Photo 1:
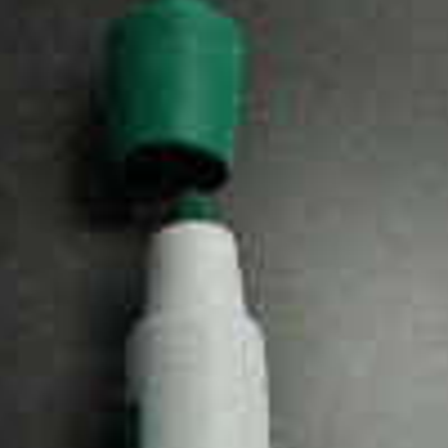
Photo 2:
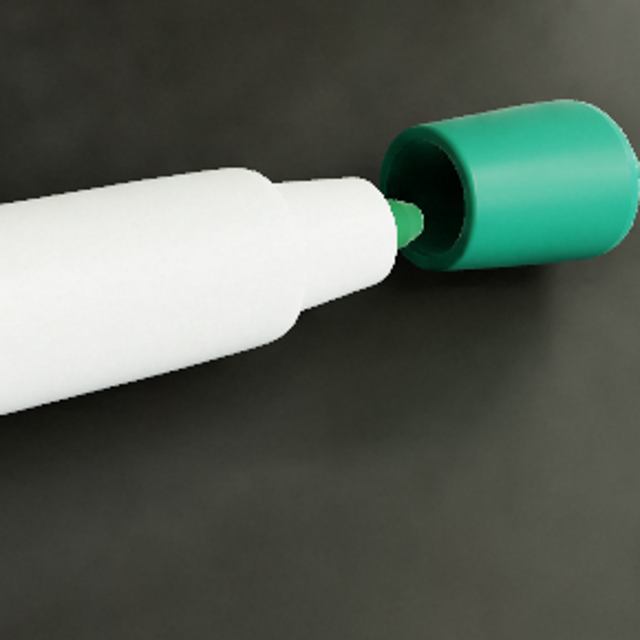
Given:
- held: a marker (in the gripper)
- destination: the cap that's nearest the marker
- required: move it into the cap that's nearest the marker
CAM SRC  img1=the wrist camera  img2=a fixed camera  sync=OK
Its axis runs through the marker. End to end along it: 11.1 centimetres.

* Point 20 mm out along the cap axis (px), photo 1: (157, 304)

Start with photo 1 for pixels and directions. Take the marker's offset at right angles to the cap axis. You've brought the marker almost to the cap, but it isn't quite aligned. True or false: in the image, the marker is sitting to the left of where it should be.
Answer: False

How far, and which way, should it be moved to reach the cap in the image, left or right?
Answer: 3.2 mm left
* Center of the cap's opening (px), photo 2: (423, 199)
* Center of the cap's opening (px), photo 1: (168, 172)
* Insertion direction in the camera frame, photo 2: [0.87, -0.09, 0.49]
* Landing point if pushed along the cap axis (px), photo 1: (192, 173)
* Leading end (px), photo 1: (190, 194)

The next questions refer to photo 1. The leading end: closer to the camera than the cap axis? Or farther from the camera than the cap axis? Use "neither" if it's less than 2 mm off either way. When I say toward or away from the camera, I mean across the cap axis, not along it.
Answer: neither
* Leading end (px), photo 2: (415, 219)
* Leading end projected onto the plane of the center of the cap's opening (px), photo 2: (440, 216)
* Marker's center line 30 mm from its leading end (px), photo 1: (197, 400)

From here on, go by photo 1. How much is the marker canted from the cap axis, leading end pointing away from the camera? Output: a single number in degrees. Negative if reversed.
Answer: +0.4
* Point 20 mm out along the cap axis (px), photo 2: (264, 219)
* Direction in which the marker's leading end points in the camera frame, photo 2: [0.82, -0.14, 0.56]

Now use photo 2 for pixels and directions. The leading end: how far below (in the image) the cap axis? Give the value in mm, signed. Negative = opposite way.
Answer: +2.0

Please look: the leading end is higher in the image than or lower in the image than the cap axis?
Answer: Lower
